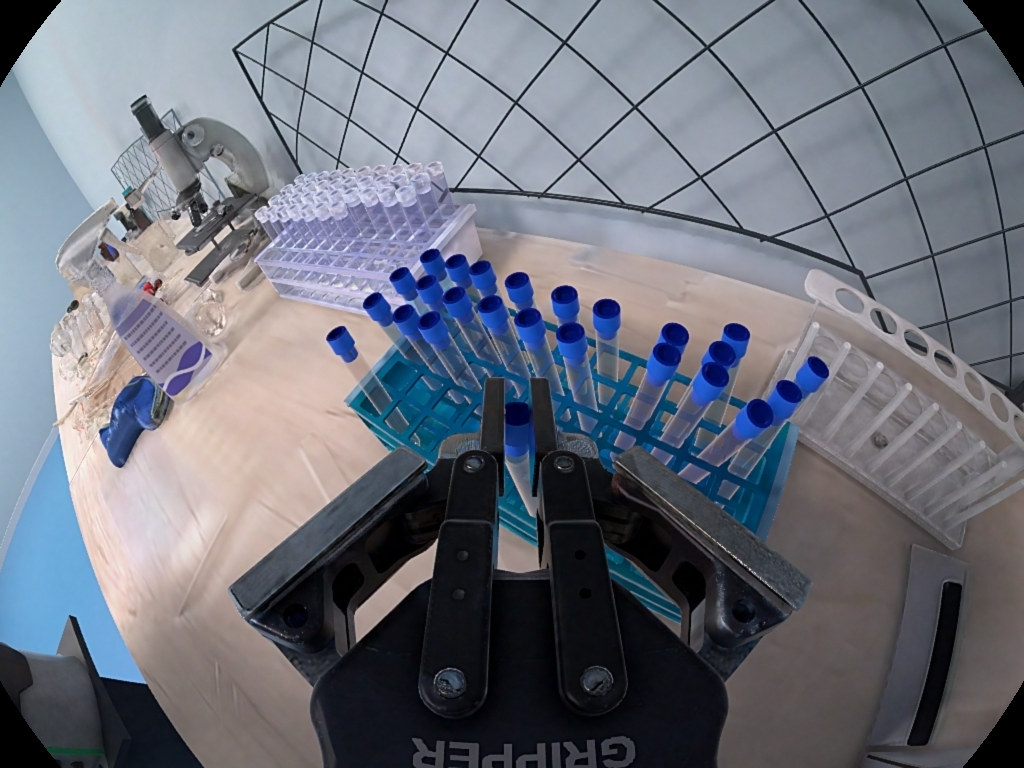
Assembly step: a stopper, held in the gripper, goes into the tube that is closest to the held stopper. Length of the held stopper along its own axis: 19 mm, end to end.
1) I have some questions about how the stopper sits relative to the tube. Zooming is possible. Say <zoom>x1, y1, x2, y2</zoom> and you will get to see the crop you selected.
<zoom>460, 390, 560, 490</zoom>
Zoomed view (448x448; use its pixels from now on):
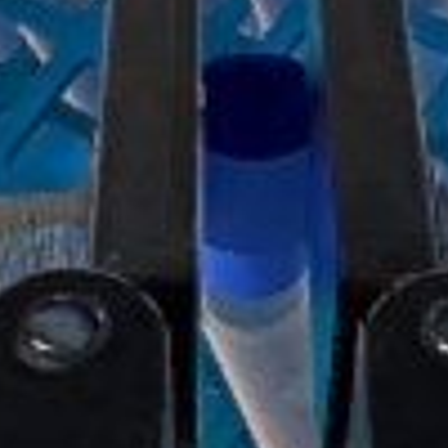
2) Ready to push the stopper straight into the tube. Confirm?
No. Swing the stopper's rear end 14 degrees to the left and 14 degrees nearer to the camera, pivoting on its bottom. Then push it straight in.
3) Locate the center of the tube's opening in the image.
(253, 279)
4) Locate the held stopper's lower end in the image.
(252, 263)
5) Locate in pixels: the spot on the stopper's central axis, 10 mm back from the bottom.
(252, 182)
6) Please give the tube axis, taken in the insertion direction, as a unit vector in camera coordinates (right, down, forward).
[0.17, 0.56, 0.81]
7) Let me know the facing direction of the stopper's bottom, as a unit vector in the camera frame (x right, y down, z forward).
[0.00, 0.79, 0.61]
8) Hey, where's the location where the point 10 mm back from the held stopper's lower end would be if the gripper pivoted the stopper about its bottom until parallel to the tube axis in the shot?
(232, 212)
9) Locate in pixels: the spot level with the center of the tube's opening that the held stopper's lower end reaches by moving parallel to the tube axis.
(259, 282)
